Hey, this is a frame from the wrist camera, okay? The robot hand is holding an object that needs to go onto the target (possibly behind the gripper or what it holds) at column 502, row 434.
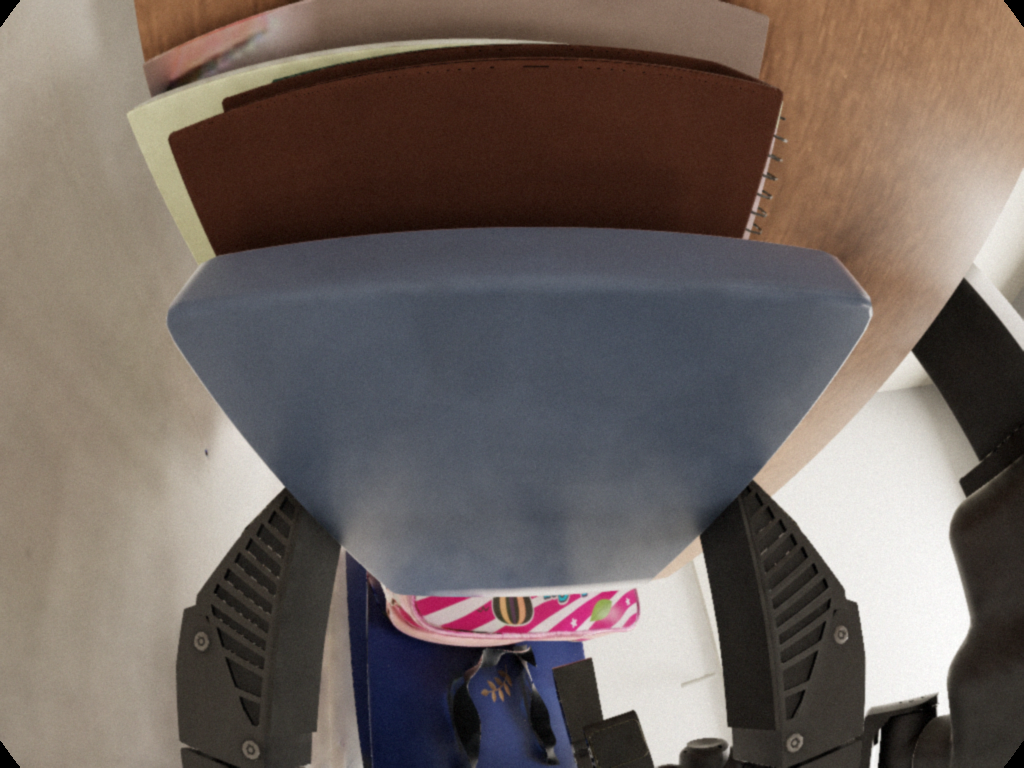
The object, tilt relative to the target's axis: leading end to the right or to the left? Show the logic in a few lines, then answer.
Leading end at (521, 489)
10 mm back along its center line: (522, 525)
If it were straight, that would be at (527, 524)
The difference has a component of 4.0 px to the left
At about 4.0 px/mm, that's 4.0 / 4.0 = 1.0 mm
Its tail end leans asin(1.0 / 10) = 6° that way, so its leading end points to the right
Final answer: right

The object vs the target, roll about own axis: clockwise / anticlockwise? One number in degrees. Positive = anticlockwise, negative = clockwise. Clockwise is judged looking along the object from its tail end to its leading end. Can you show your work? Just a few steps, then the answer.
Across its leading end, its midline runs from (331, 487) to (706, 478)
Matched to the target, that would run from (332, 488) to (707, 477)
So it's rolled about 1° clockwise
Final answer: -1

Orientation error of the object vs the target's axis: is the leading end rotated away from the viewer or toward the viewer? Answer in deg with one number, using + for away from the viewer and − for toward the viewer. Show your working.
Leading end at (521, 489)
10 mm back along its center line: (522, 525)
If it were straight, that would be at (527, 524)
The difference has a component of 0.3 px toward the viewer
At about 1.35 px/mm, that's 0.3 / 1.35 = 0.2 mm
Its tail end leans asin(0.2 / 10) = 1° that way, so its leading end points away from the viewer
Final answer: +1

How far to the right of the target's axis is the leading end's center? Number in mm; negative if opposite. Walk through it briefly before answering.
Leading end at (521, 489), target at (502, 434)
Gap along the axis ≈ 20.1 mm
Pushed straight on, it lands at (511, 426)
Its miss has a component of 10.0 px to the right
Scale that way ≈ 3.46 px/mm
Offset = 10.0 / 3.46 = 2.9 mm
Final answer: +2.9

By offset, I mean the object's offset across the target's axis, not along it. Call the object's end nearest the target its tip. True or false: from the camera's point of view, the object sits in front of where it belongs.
True

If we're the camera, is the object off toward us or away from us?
toward us
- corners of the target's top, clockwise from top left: (161, 135), (789, 90), (616, 524), (400, 550)
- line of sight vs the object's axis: 64°
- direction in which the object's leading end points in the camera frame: [-0.02, -0.76, 0.65]
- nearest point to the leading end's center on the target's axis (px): (511, 496)
